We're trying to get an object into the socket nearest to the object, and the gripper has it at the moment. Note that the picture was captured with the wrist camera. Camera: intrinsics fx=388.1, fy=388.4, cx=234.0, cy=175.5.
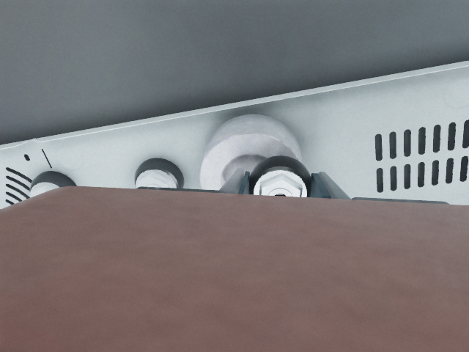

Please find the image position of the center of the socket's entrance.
[251, 181]

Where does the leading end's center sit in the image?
[279, 184]

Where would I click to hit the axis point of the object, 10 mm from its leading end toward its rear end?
[280, 194]

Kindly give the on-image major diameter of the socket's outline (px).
62 px

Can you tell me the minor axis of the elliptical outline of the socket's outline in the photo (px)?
53 px

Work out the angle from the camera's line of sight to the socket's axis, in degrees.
31°

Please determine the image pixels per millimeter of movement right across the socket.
1.9

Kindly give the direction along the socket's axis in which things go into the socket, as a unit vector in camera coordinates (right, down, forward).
[0.08, -0.50, 0.86]

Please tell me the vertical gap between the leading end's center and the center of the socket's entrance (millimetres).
14 mm

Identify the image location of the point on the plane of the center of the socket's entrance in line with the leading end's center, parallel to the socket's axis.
[279, 169]

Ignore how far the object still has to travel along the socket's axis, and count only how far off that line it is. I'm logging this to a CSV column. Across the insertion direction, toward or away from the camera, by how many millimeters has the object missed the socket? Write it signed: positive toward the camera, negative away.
7

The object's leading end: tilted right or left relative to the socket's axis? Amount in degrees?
Right, 1°
